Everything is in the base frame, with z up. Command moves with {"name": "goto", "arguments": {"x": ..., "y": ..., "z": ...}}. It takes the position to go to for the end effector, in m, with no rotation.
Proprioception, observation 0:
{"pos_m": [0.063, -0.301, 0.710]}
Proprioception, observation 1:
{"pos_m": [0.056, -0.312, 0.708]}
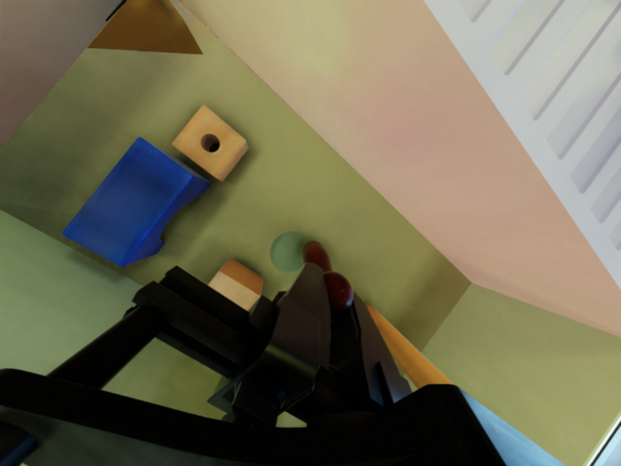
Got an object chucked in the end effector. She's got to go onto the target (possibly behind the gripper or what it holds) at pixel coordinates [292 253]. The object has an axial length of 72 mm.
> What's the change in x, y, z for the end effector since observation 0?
[-0.007, -0.011, -0.002]

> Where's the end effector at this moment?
[0.056, -0.312, 0.708]
